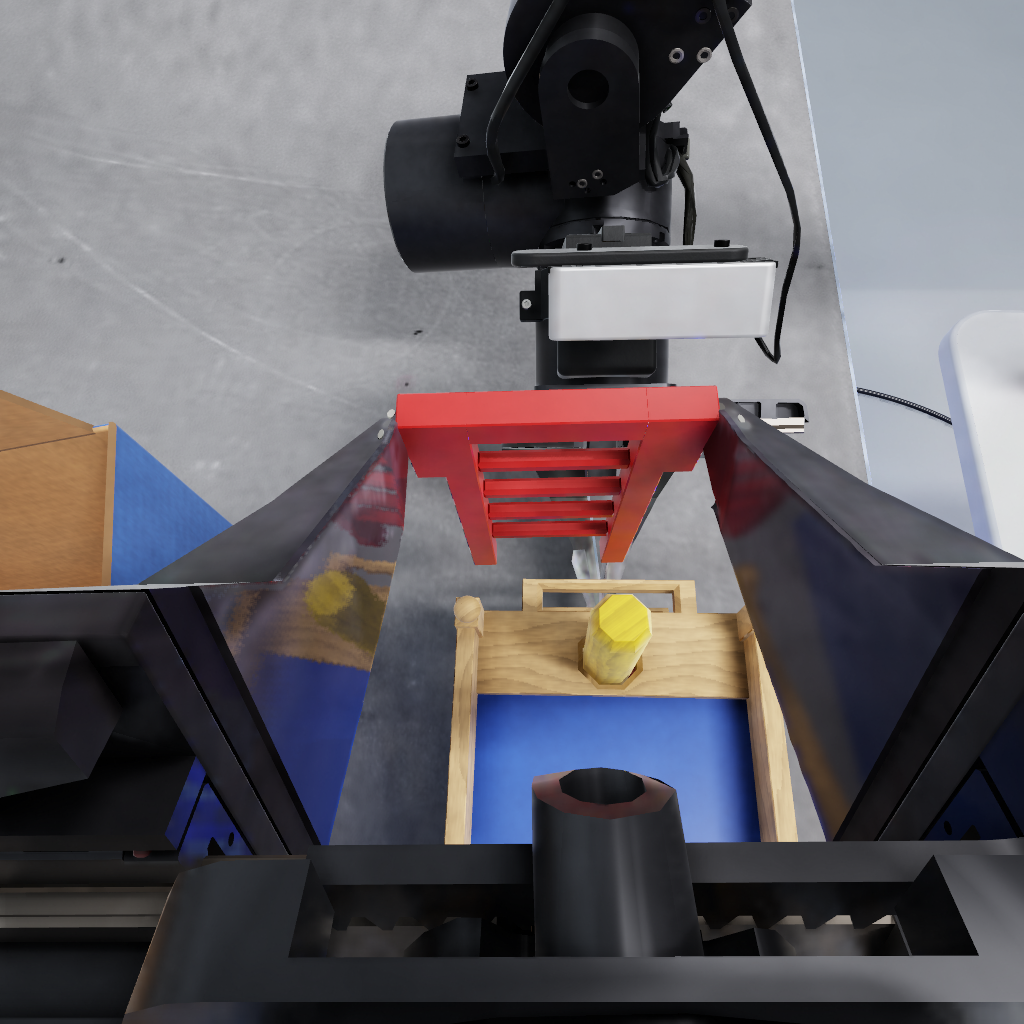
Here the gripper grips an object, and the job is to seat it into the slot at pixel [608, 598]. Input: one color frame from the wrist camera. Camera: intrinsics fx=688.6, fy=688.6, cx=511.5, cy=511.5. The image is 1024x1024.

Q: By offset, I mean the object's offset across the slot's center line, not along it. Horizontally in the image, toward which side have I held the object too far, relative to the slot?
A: The left.
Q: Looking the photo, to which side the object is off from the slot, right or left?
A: Left
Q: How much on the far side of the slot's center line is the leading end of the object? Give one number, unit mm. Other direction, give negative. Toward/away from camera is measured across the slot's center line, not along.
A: 1.3
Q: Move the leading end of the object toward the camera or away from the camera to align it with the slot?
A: Toward
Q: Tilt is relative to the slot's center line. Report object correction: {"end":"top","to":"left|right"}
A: {"end":"top","to":"left"}
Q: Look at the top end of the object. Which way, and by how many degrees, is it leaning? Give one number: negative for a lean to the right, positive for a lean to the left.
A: -2°
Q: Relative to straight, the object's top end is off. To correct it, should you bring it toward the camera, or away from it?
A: away
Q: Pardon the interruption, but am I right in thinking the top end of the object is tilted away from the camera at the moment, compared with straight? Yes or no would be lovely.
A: No
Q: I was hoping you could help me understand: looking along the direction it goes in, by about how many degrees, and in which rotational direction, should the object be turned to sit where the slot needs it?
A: 2° clockwise
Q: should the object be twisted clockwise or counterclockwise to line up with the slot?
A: clockwise
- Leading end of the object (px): (547, 557)
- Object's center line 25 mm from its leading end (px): (549, 533)
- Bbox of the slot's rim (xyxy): [538, 584, 678, 612]
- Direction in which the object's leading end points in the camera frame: [0.03, 0.33, 0.94]
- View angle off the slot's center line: 16°
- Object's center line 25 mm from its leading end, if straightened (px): (547, 528)
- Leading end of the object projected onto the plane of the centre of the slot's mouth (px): (549, 587)
